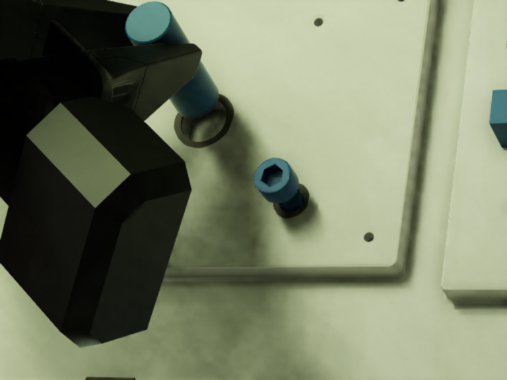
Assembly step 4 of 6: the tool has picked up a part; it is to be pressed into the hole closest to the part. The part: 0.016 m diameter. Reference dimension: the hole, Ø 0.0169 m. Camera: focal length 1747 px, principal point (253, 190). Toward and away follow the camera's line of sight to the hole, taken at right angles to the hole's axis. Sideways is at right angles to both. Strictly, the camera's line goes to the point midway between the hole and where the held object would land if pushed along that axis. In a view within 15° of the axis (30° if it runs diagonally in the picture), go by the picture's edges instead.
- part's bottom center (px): (197, 99)
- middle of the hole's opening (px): (203, 119)
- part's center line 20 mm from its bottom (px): (177, 68)
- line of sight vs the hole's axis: 37.3 degrees
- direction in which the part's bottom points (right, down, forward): [0.29, 0.46, 0.84]
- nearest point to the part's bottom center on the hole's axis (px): (195, 110)
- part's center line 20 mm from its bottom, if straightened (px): (174, 70)
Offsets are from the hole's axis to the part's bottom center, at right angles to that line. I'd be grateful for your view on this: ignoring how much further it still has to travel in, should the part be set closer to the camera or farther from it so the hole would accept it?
closer
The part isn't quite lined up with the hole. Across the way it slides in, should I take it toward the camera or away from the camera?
toward
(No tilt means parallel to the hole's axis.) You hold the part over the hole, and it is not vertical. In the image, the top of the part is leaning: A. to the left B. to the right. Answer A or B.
B
